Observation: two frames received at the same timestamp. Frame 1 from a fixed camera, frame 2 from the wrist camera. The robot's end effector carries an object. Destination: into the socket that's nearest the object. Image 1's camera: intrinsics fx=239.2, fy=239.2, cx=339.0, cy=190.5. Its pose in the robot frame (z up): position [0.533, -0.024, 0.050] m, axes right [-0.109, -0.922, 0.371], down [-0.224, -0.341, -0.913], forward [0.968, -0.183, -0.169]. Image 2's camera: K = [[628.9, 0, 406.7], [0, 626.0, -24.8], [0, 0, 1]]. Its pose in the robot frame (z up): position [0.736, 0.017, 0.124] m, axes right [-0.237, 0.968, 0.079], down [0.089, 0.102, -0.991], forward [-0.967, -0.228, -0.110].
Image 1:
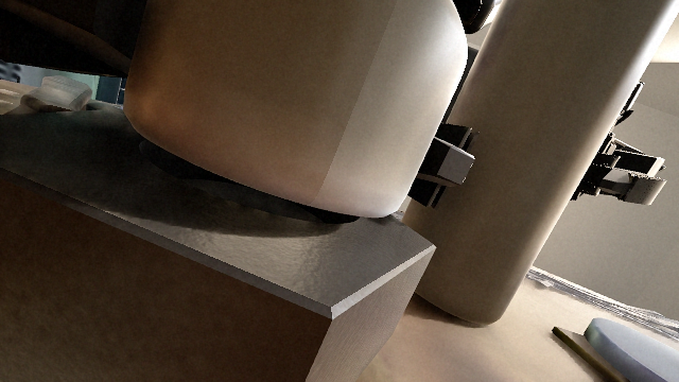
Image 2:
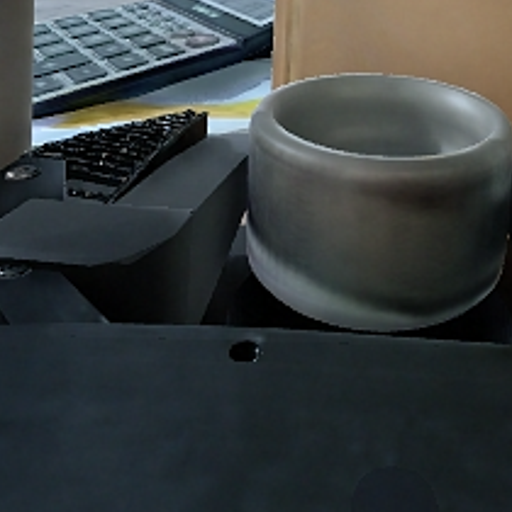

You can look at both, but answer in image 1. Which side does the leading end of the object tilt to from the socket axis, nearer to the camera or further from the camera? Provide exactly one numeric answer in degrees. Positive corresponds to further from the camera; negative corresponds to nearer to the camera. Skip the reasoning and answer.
-1.3

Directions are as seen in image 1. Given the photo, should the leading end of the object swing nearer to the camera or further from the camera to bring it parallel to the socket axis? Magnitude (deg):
1.3° further

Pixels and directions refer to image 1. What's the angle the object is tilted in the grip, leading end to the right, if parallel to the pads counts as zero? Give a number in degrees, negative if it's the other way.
-1.0

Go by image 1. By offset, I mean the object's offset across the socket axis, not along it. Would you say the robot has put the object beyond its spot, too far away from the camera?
No

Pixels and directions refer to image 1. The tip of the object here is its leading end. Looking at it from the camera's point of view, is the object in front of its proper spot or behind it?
front

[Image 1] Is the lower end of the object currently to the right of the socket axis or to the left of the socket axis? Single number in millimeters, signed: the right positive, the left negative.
+2.5

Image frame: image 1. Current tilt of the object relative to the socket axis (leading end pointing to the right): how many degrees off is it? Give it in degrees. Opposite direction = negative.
-0.3
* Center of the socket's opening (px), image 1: (267, 175)
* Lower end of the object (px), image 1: (279, 169)
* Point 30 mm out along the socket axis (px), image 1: (300, 80)
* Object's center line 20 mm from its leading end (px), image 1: (306, 92)
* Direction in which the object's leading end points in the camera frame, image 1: [-0.37, 0.92, 0.15]
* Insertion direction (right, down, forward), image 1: [-0.37, 0.91, 0.17]
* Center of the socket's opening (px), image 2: (372, 312)
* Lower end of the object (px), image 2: (375, 251)
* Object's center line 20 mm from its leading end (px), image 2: (381, 174)
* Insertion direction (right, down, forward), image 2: [-0.08, 0.99, 0.11]
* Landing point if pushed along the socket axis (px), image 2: (374, 273)
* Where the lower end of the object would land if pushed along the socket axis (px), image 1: (271, 189)

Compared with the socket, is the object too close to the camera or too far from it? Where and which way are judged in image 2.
Too far

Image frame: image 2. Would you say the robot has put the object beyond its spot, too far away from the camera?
Yes

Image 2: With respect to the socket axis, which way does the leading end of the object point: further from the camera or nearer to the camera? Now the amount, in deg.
1.3° further
